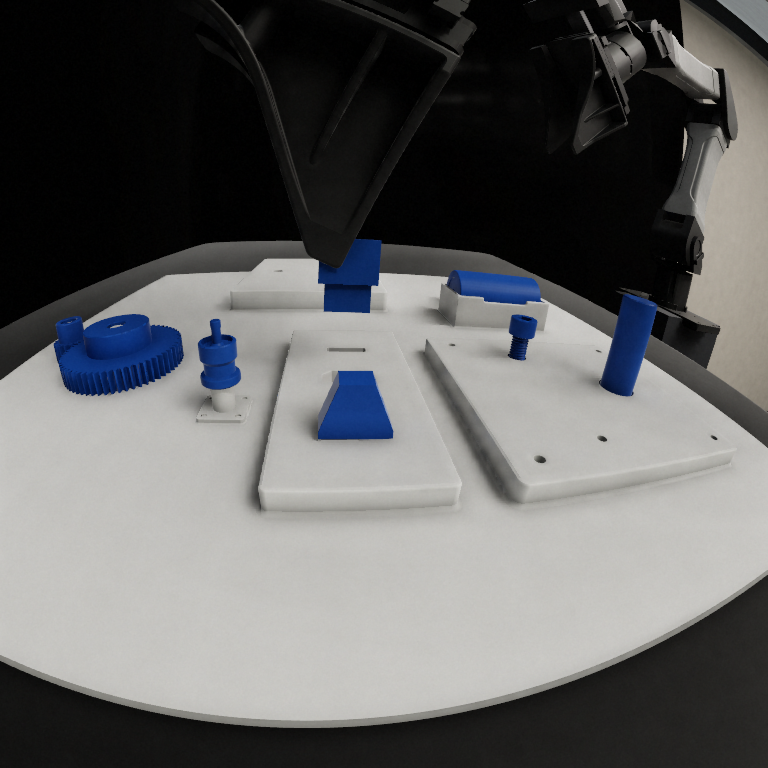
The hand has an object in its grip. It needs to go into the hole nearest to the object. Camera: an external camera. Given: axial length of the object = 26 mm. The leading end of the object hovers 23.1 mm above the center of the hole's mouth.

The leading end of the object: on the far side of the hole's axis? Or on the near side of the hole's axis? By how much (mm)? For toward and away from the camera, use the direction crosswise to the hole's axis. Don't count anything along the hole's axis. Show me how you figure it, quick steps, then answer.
Lower end at (346, 310), hole at (347, 376)
Gap along the axis ≈ 23.1 mm
Pushed straight in, it lands at (344, 367)
Its miss has a component of 8.3 px to the far side
Scale that way ≈ 1.09 px/mm
Offset = 8.3 / 1.09 = 7.6 mm
Final answer: Far side, 7.6 mm

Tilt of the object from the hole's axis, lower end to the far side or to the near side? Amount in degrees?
Near side, 4°
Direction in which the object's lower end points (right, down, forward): [-0.07, 0.93, 0.37]
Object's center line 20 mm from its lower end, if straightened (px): (348, 256)
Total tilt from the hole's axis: 4°
